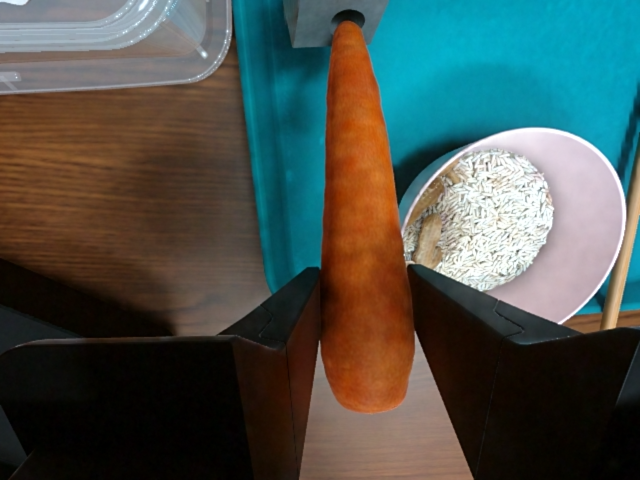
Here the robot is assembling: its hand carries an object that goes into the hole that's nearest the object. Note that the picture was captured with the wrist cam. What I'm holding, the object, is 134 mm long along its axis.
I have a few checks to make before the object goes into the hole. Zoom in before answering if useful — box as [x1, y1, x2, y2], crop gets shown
[260, 0, 420, 160]
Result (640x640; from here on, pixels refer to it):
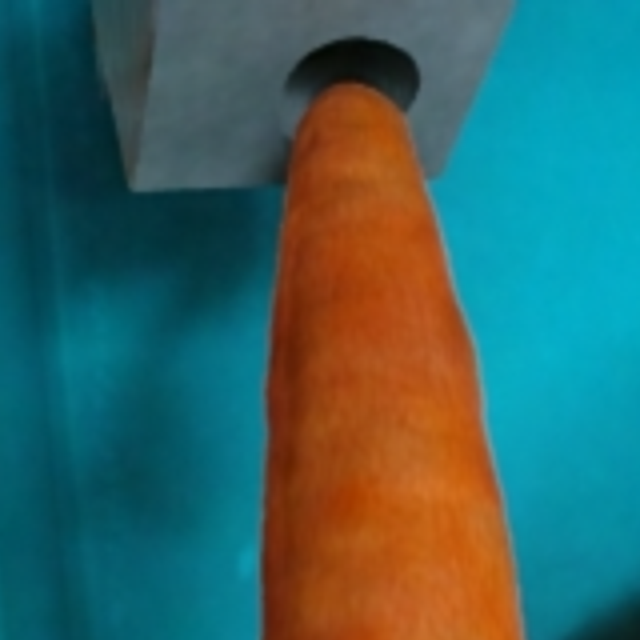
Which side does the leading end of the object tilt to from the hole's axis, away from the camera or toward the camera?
away
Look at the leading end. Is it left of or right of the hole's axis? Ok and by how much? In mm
left, 0.1 mm
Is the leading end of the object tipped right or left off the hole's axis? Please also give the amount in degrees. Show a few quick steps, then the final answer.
Leading end at [347, 95]
50 mm back along its center line: [379, 613]
If it were straight, that would be at [469, 603]
The difference has a component of 89.6 px left
At about 11.93 px/mm, that's 89.6 / 11.93 = 7.5 mm
Its rear end leans asin(7.5 / 50) = 9° that way, so its leading end points right
Final answer: right, 9°
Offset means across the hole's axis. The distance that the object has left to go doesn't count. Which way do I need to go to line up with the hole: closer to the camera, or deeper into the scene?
Deeper into the scene.
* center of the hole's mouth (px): [348, 94]
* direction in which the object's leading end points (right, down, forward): [-0.04, -0.99, 0.16]
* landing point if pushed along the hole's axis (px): [342, 75]
